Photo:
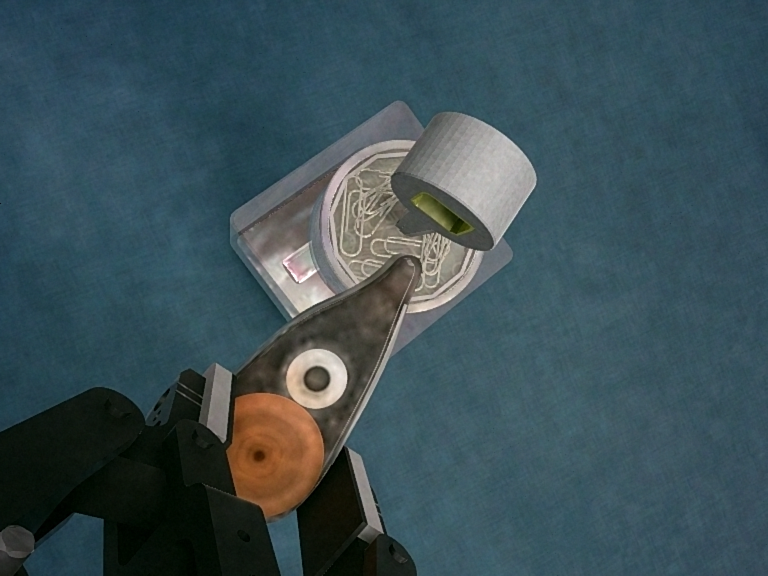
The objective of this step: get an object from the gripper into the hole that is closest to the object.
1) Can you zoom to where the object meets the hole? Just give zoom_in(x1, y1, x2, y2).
zoom_in(240, 110, 570, 440)
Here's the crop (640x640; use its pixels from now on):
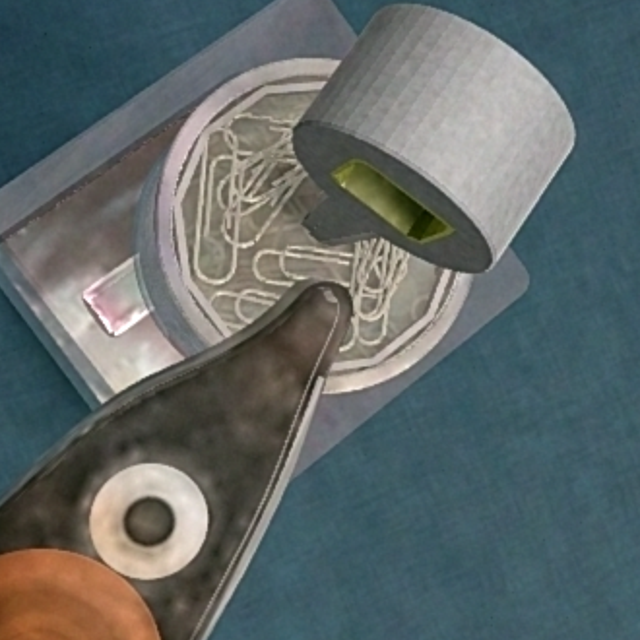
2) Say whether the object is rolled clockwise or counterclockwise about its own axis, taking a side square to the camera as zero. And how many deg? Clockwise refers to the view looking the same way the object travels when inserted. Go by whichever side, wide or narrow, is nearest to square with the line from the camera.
12.7 deg clockwise
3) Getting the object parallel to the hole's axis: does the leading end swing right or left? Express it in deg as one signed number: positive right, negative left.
-3.7
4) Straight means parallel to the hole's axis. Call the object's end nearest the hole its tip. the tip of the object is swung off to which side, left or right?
right
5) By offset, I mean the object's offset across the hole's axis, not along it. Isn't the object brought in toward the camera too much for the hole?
No
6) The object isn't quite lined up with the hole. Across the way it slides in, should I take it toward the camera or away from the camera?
toward
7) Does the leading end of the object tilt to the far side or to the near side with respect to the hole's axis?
near side
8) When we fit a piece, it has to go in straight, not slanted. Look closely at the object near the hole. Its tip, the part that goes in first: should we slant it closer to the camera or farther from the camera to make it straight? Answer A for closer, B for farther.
B
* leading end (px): [337, 284]
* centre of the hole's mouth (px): [389, 202]
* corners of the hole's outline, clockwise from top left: [331, 177], [361, 159], [451, 229], [415, 241]
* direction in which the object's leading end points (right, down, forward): [0.62, -0.78, 0.03]
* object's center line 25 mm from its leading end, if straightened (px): [241, 423]
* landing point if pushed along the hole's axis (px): [389, 207]
